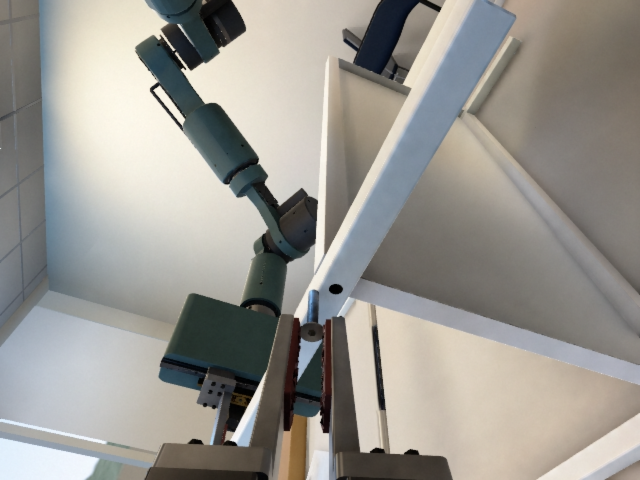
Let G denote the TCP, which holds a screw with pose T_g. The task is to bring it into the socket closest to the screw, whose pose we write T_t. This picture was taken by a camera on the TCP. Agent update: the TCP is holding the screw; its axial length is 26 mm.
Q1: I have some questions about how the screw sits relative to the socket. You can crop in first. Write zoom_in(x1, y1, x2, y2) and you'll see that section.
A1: zoom_in(260, 260, 360, 360)
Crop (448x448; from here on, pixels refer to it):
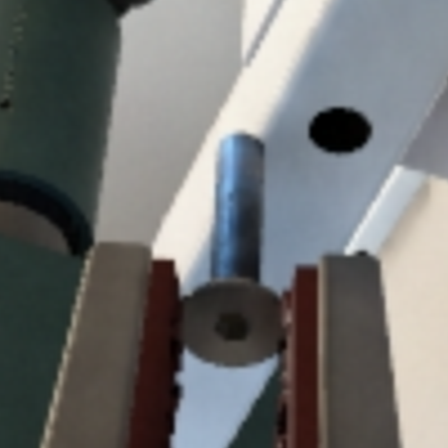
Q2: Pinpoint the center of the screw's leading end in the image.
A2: (241, 147)
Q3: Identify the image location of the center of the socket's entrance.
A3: (340, 130)
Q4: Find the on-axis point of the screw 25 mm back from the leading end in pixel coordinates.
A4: (233, 321)
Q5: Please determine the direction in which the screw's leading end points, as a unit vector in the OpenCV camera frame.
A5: [0.02, -0.51, 0.86]
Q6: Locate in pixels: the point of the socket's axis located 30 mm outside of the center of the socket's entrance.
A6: (343, 361)
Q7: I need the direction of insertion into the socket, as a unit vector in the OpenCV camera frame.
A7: [0.02, -0.57, 0.82]
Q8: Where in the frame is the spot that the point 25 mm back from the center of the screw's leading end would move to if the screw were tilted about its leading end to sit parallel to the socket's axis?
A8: (231, 336)
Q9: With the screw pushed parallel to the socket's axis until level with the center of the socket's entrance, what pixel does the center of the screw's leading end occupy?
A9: (241, 139)
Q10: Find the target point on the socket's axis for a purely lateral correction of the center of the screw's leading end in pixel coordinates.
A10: (340, 138)
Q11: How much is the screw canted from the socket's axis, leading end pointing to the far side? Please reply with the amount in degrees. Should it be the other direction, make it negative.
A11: 4
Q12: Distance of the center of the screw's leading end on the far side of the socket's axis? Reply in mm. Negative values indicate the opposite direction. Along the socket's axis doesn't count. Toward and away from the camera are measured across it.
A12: 1.4
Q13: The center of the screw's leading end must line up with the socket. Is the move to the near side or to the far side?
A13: near side
